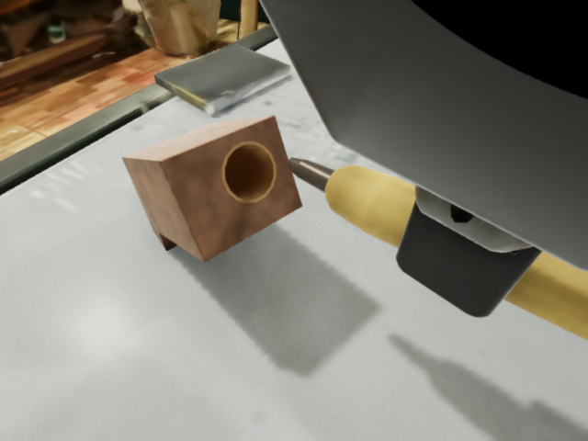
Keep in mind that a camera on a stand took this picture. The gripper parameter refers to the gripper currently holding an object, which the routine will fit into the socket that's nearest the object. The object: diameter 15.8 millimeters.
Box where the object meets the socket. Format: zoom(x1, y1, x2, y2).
zoom(140, 0, 460, 320)
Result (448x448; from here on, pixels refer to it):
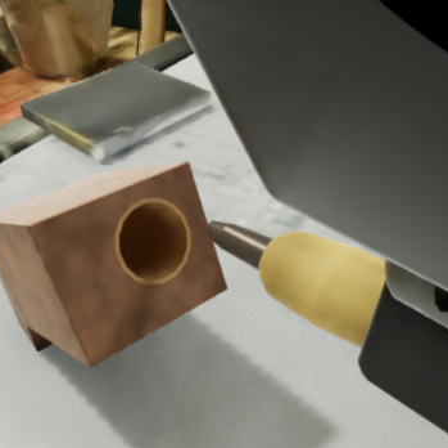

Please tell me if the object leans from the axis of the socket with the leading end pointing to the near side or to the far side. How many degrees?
Near side, 18 degrees

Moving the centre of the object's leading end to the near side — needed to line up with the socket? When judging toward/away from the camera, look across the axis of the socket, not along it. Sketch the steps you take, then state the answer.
Leading end at [210, 228], socket at [154, 241]
Gap along the axis ≈ 9.6 mm
Pushed straight in, it lands at [186, 226]
Its miss has a component of 30.4 px to the far side
Scale that way ≈ 3.84 px/mm
Offset = 30.4 / 3.84 = 7.9 mm
Answer: Yes

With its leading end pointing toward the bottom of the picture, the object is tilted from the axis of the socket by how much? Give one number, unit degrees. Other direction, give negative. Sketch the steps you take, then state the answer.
Leading end at [210, 228]
30 mm back along its center line: [330, 284]
If it were straight, that would be at [313, 234]
The difference has a component of 49.6 px toward the bottom of the picture
At about 5.77 px/mm, that's 49.6 / 5.77 = 8.6 mm
Its rear end leans asin(8.6 / 30) = 17° that way, so its leading end points toward the top of the picture
Answer: -17

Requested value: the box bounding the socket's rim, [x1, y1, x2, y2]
[119, 202, 187, 280]

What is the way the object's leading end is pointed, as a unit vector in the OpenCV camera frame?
[-0.74, -0.43, 0.52]

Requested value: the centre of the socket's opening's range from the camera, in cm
11.4 cm

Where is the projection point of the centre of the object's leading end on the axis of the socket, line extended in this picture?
[177, 244]
